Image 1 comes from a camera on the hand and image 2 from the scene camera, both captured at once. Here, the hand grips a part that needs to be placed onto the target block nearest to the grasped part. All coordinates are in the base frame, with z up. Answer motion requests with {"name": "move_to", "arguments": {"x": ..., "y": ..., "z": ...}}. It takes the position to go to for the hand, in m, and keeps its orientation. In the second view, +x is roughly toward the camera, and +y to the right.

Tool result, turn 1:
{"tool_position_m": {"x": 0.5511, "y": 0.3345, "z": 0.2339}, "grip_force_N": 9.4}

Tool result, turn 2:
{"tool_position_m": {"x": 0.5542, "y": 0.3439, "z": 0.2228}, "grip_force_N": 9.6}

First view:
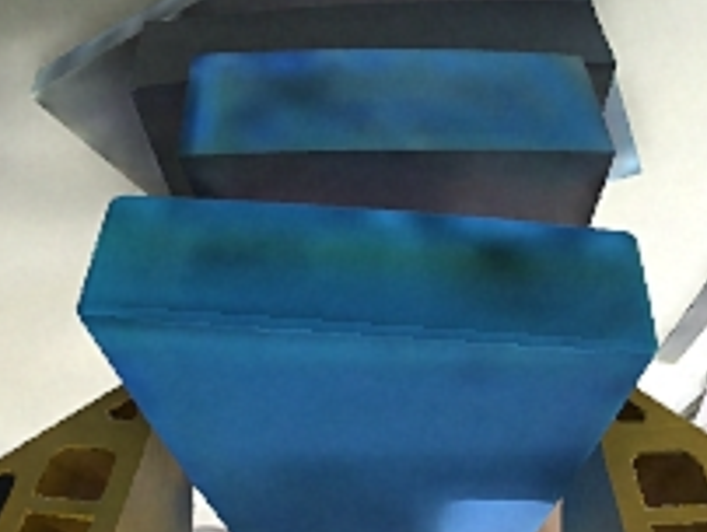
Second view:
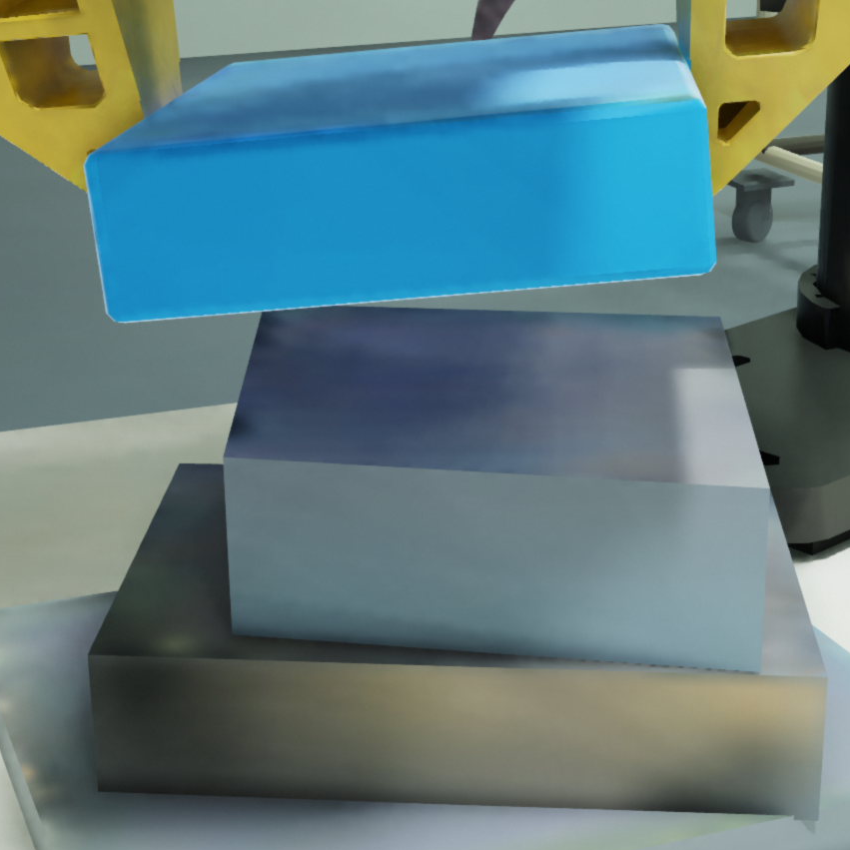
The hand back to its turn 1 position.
{"name": "move_to", "arguments": {"x": 0.5511, "y": 0.3345, "z": 0.2339}}
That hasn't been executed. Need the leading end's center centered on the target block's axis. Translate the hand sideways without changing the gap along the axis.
{"name": "move_to", "arguments": {"x": 0.5538, "y": 0.3506, "z": 0.2228}}
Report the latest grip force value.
9.6 N
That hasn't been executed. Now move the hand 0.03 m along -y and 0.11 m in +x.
{"name": "move_to", "arguments": {"x": 0.6642, "y": 0.3139, "z": 0.2228}}
